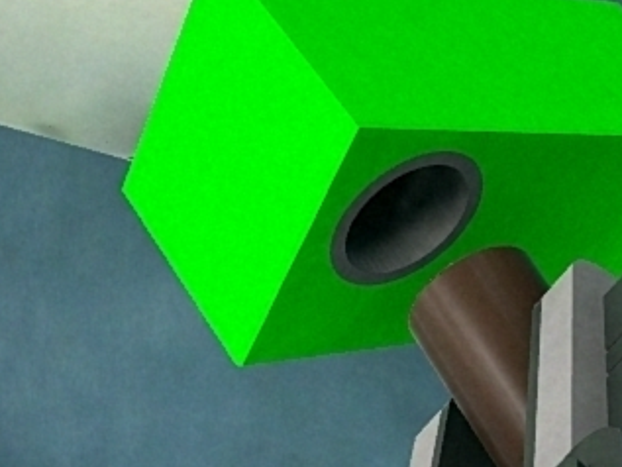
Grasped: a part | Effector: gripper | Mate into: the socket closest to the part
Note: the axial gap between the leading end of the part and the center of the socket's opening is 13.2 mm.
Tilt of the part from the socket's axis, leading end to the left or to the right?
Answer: right
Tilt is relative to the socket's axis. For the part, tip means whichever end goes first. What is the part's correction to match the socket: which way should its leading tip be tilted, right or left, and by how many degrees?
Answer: Left, 4 degrees
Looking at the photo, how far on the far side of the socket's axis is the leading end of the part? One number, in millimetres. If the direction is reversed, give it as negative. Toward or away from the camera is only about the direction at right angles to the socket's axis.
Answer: -1
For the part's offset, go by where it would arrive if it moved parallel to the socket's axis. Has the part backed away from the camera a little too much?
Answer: No
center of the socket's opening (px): [408, 220]
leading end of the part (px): [470, 293]
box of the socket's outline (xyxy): [345, 164, 468, 273]
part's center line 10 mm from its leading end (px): [514, 361]
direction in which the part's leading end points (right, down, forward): [-0.50, -0.77, 0.40]
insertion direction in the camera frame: [-0.56, -0.72, 0.40]
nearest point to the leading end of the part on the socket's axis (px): [469, 299]
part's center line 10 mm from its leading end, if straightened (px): [519, 357]
